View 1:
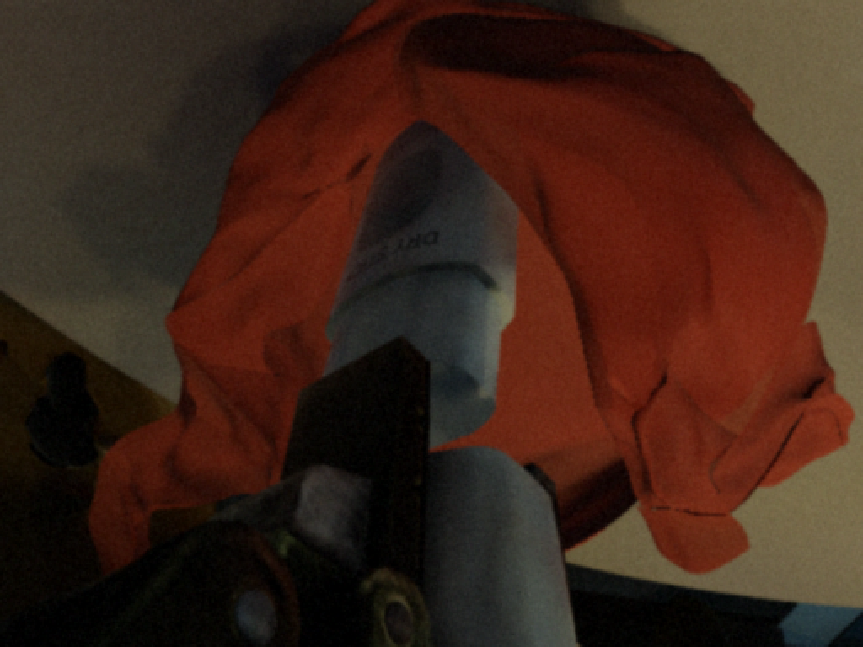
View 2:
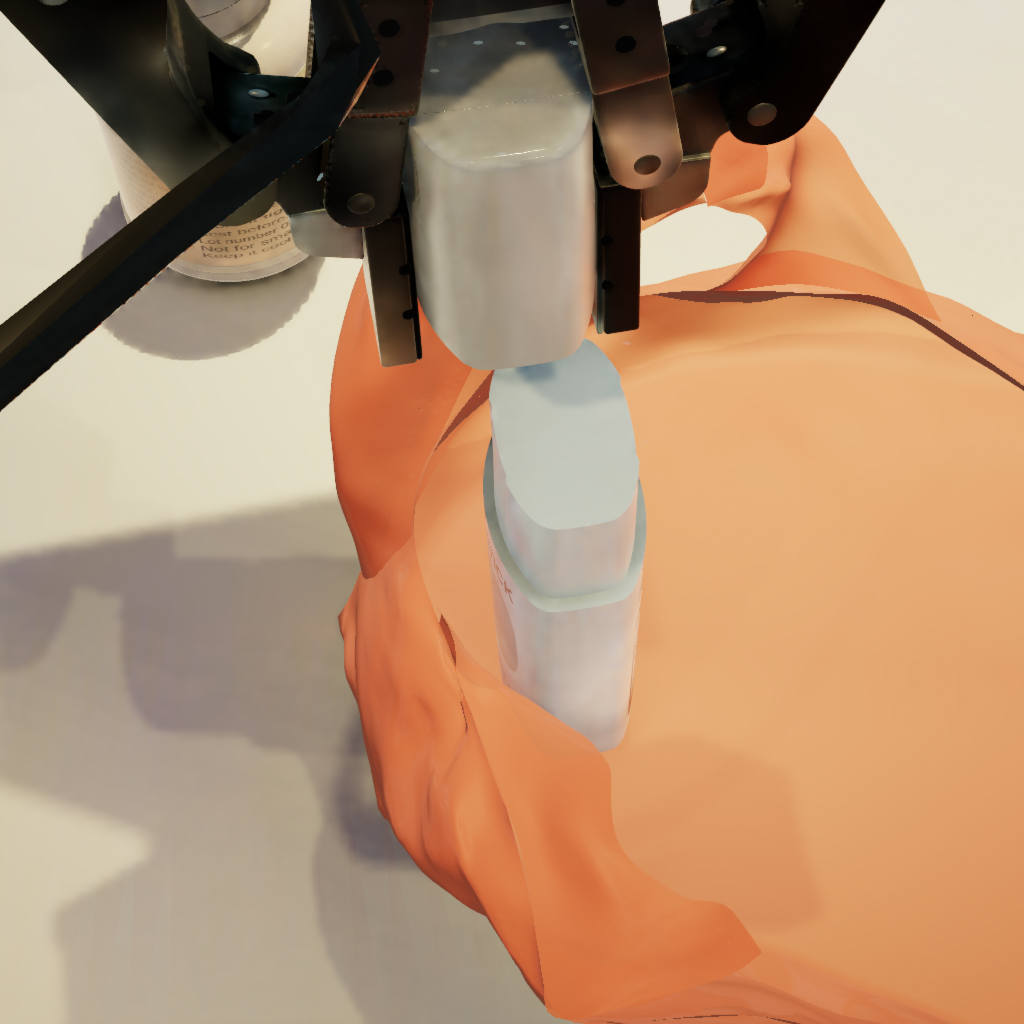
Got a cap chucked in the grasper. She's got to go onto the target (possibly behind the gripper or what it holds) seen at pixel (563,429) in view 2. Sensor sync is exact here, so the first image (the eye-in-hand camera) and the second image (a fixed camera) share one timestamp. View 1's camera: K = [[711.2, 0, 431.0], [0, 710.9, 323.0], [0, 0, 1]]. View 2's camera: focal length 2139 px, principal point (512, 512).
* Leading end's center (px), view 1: (405, 528)
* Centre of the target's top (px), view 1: (398, 416)
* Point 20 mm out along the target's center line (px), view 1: (381, 502)
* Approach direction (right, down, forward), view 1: [0.12, -0.70, 0.71]
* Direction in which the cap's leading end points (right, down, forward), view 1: [-0.02, -0.64, 0.76]
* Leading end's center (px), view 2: (502, 267)
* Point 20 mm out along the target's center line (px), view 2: (562, 368)
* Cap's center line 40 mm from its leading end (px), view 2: (491, 83)
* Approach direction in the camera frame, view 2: [0.03, 0.48, 0.88]
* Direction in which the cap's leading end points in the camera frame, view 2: [0.04, 0.61, 0.79]
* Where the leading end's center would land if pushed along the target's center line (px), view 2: (508, 372)
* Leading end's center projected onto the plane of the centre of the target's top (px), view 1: (430, 372)
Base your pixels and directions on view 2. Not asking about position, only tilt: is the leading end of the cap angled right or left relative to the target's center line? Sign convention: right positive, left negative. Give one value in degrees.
0
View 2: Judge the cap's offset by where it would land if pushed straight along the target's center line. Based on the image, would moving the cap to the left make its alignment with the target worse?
Yes
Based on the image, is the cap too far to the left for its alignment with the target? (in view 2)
Yes
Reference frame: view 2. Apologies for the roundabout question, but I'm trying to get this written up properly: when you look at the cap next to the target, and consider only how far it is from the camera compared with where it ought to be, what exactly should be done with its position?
Move it closer to the camera
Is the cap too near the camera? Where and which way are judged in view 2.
No
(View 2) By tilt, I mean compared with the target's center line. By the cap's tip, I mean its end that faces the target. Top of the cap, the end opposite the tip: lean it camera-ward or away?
Camera-ward
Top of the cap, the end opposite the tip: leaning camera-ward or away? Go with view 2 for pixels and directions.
Away
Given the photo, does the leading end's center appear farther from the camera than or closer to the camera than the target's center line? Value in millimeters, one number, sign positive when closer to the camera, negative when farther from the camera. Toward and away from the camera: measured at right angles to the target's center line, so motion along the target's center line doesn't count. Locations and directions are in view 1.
+14.9
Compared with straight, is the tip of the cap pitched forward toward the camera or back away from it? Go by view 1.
The tip is pitched back away from the camera.
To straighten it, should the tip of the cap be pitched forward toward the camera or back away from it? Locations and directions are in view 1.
The tip should be pitched forward toward the camera.
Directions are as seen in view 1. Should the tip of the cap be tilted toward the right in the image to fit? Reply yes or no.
yes
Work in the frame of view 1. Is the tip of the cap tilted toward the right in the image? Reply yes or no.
no
